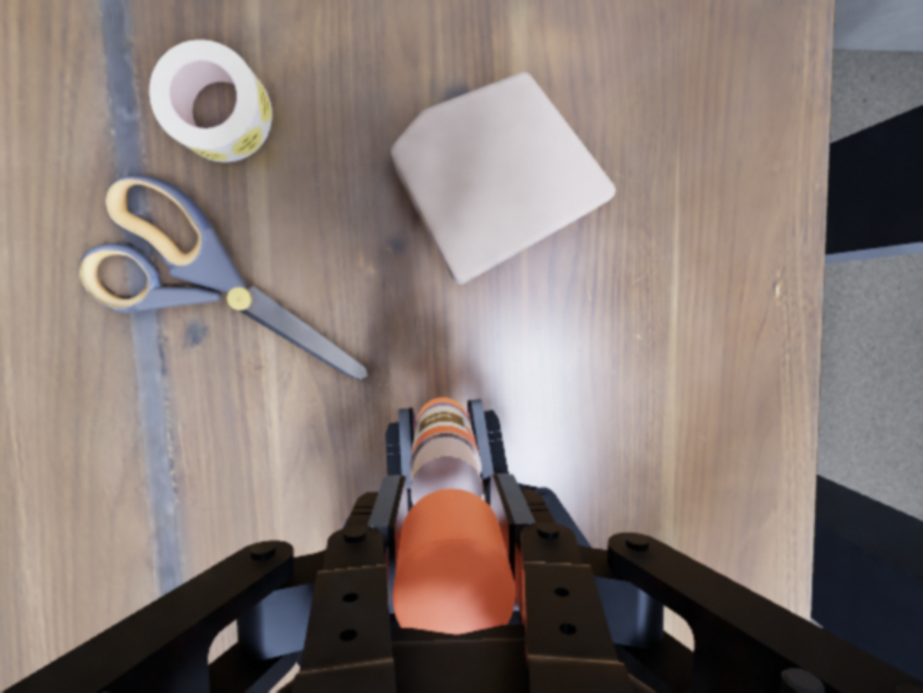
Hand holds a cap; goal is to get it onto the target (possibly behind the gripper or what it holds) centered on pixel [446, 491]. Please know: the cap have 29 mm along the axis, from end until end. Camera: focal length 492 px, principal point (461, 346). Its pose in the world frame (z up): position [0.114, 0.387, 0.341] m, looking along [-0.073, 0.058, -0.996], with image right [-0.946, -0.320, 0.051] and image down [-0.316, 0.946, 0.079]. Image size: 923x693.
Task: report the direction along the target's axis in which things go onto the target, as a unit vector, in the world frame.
[0.00, 0.00, -1.00]
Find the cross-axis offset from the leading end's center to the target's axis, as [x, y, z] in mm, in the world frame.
[1.0, -1.5, 0.0]
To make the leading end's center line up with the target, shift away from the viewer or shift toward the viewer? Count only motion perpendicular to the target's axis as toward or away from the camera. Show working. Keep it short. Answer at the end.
Leading end at (450, 536), target at (446, 491)
Gap along the axis ≈ 28.5 mm
Pushed straight on, it lands at (448, 496)
Its miss has a component of 5.2 px away from the viewer
Scale that way ≈ 2.96 px/mm
Offset = 5.2 / 2.96 = 1.8 mm
Answer: toward
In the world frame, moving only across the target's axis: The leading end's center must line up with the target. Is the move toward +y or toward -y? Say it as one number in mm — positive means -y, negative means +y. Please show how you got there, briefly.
Move to the right ≈ -0.4 mm, along [-0.93, -0.37, 0.00]
Move away from the viewer ≈ -1.7 mm, along [-0.37, 0.93, 0.00]
y: -0.4 × -0.37 + -1.7 × 0.93 = -1.4 mm
Answer: 1.4
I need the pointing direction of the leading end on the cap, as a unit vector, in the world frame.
[0.00, 0.00, -1.00]
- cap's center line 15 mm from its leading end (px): (452, 565)
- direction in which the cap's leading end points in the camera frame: [-0.05, -0.08, 1.00]
